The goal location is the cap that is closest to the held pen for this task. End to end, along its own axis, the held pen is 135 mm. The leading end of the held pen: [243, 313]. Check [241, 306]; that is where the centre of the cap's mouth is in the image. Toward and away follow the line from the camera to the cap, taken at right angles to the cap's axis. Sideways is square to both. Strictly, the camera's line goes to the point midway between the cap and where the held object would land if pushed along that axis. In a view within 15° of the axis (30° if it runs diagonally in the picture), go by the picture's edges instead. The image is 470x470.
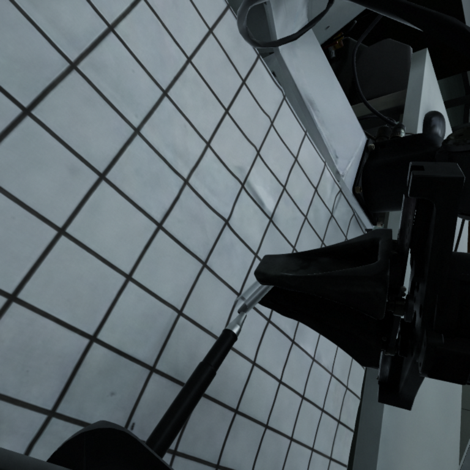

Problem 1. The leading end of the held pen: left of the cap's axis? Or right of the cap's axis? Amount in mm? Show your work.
Leading end at [243, 313], cap at [241, 306]
Gap along the axis ≈ 3.4 mm
Pushed straight in, it lands at [247, 310]
Its miss has a component of 6.9 px right
Scale that way ≈ 1.86 px/mm
Offset = 6.9 / 1.86 = 3.7 mm
Answer: 3.7 mm right
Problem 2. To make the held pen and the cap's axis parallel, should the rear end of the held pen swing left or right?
left
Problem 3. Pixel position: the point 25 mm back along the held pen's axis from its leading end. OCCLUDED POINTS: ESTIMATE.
[220, 349]
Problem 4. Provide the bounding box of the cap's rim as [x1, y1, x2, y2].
[234, 299, 247, 313]
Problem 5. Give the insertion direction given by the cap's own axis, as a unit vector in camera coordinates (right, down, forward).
[0.59, -0.43, 0.69]
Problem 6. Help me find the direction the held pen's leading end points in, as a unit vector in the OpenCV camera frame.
[0.47, -0.52, 0.71]
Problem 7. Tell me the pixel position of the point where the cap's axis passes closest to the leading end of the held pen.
[237, 310]
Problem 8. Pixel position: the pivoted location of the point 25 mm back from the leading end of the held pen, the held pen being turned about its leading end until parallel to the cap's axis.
[214, 343]
